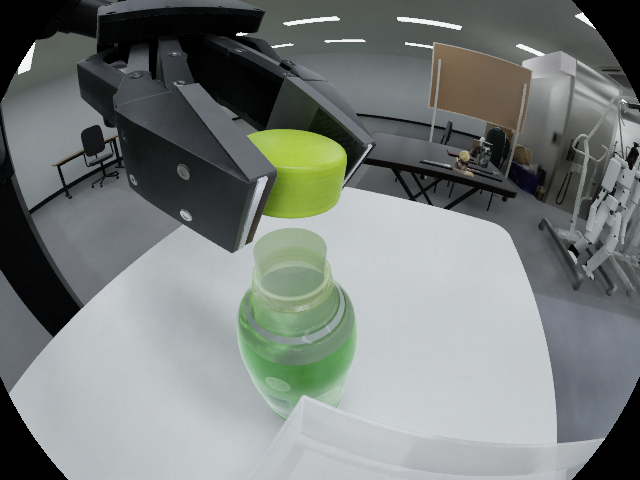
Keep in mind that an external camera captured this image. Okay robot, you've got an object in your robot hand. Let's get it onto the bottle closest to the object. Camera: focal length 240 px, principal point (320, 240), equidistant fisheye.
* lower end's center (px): (287, 185)
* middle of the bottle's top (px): (289, 247)
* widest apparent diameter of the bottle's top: 74 px
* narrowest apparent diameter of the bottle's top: 46 px
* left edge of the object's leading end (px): (233, 185)
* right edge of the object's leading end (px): (339, 187)
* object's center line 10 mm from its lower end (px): (289, 152)
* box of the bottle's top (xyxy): [253, 227, 326, 273]
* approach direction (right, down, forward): [-0.02, 0.81, 0.59]
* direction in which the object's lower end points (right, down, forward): [-0.13, 0.73, 0.67]
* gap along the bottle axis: 0.0247 m
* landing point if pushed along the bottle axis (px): (291, 255)
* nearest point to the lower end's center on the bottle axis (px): (285, 180)
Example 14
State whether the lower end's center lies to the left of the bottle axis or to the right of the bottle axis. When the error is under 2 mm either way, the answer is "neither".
neither
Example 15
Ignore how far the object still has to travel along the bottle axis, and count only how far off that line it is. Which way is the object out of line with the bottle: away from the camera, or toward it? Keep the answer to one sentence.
It is out of line toward the camera.
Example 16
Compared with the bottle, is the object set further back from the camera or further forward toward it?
Further forward
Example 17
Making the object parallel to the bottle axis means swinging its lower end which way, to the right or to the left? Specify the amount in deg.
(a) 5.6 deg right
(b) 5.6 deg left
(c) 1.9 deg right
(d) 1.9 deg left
a
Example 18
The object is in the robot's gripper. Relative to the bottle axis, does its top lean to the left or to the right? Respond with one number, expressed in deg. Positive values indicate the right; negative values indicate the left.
5.6
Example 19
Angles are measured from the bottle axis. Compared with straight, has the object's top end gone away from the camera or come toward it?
Toward
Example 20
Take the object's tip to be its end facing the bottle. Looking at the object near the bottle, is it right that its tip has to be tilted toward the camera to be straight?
Yes
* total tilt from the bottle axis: 9.2 deg
